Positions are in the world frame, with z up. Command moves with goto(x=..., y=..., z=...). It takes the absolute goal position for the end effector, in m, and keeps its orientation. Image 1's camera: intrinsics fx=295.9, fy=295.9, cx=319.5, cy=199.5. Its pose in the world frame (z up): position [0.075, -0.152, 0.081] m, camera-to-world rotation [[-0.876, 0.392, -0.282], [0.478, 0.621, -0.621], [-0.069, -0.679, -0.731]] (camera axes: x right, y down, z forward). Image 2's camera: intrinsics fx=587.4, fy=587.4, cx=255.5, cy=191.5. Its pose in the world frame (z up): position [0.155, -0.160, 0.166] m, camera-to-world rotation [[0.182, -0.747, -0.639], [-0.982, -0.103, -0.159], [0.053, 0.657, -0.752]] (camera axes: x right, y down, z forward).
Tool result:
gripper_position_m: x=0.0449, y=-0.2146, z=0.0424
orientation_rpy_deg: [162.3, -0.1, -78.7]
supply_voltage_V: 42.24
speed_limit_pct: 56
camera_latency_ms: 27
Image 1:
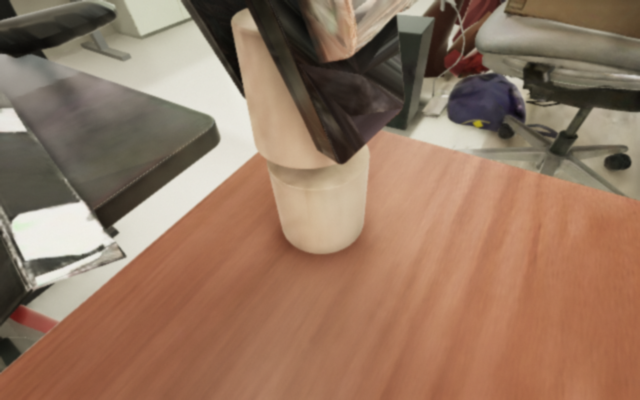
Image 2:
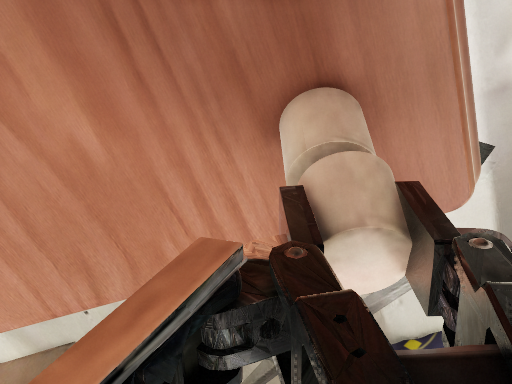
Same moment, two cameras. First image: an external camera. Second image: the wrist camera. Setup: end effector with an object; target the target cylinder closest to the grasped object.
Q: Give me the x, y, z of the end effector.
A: x=0.0449, y=-0.2146, z=0.0424
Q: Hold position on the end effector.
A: goto(x=0.0449, y=-0.2146, z=0.0424)
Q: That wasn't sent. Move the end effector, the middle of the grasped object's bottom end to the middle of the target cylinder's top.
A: goto(x=0.0438, y=-0.2120, z=0.0381)
